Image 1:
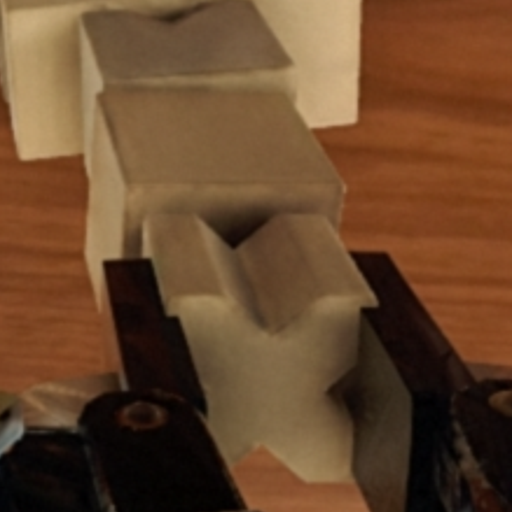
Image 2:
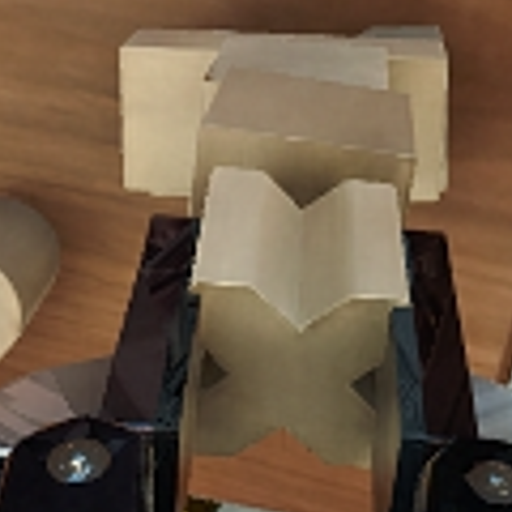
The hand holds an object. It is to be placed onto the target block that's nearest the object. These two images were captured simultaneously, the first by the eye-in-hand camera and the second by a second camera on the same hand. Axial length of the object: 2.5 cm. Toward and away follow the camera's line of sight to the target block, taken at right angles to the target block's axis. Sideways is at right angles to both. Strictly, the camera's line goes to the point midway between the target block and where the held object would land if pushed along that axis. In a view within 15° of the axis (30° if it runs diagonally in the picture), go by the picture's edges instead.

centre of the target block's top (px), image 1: (226, 279)
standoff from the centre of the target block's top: 4.2 mm
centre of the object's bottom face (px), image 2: (295, 253)
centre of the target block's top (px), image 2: (293, 240)
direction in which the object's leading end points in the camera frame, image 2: [-0.05, -0.42, 0.91]
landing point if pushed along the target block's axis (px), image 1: (223, 280)
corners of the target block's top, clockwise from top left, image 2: (197, 123), (419, 156), (384, 349), (173, 319)
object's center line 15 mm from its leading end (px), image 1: (250, 350)

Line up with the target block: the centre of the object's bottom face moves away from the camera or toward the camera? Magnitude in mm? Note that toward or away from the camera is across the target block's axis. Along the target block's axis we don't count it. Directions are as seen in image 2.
0.1 mm away
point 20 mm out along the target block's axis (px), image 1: (263, 368)
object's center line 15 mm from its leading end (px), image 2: (292, 324)
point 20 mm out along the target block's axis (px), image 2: (280, 311)

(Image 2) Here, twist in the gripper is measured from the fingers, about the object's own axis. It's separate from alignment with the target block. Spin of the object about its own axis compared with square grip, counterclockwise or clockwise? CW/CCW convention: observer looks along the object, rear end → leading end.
clockwise
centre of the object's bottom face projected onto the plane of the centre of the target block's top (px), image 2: (297, 240)
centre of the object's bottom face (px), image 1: (230, 297)

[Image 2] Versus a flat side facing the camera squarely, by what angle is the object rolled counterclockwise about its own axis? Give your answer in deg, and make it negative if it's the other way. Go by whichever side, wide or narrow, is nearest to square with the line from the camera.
-4

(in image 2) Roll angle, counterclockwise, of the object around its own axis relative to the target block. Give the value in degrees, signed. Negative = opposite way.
1

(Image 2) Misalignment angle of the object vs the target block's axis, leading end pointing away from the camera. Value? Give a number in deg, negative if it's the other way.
-8
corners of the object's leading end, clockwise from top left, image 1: (143, 212), (327, 213), (313, 379), (136, 378)
